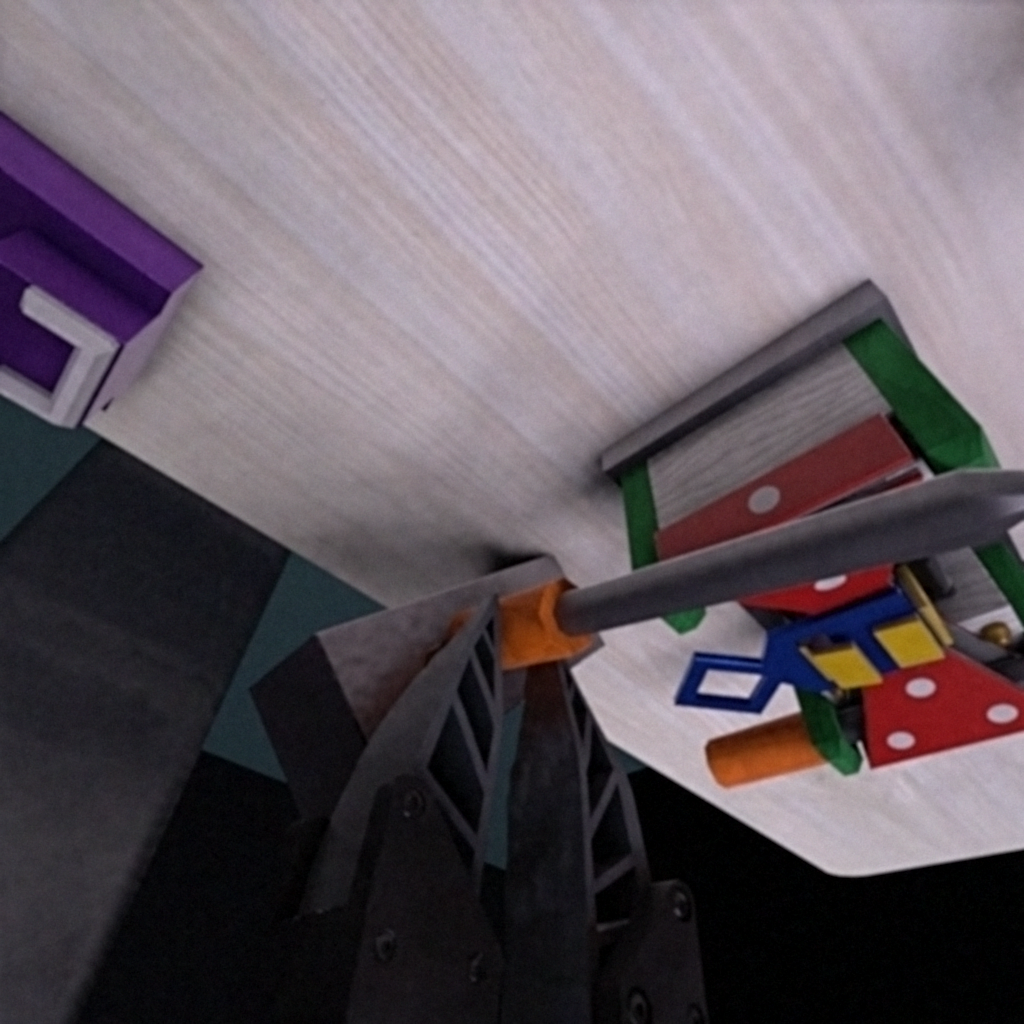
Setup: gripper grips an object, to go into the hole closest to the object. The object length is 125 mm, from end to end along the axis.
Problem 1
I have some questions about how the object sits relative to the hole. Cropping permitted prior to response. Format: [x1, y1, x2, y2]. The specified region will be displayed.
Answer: [360, 480, 690, 810]
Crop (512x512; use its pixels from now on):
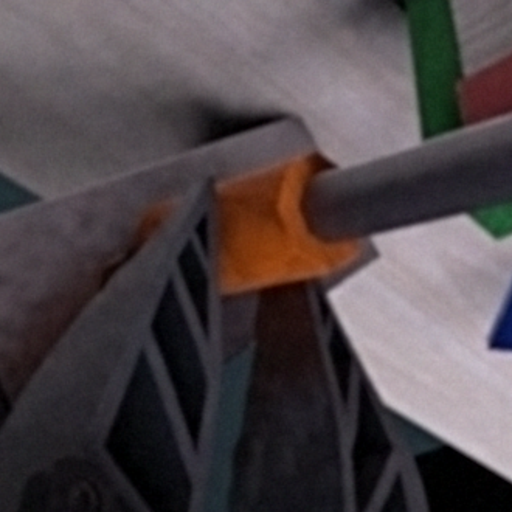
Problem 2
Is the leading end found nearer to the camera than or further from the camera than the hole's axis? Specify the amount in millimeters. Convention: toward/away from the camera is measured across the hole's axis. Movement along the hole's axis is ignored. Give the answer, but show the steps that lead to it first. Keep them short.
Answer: Leading end at x=173, y=250, hole at x=142, y=303
Gap along the axis ≈ 3.9 mm
Pushed straight in, it lands at x=159, y=259
Its miss has a component of 36.8 px further from the camera
Scale that way ≈ 4.04 px/mm
Offset = 36.8 / 4.04 = 9.1 mm
Answer: 9.1 mm further
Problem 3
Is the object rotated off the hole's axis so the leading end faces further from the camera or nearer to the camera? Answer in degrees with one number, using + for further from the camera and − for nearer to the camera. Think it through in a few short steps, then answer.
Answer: If it were straight, the object would be seen about 48° from end-on
It's seen about 37° from end-on
Its back end leans 48 - 37 = 11° nearer to the camera, so its leading end points further from the camera
Answer: 11
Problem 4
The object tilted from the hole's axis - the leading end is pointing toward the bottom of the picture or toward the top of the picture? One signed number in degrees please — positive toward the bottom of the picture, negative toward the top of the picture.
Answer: -10
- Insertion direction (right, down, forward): [-0.67, 0.52, 0.53]
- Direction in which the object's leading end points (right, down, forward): [-0.63, 0.31, 0.71]
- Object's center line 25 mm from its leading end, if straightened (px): x=269, y=190
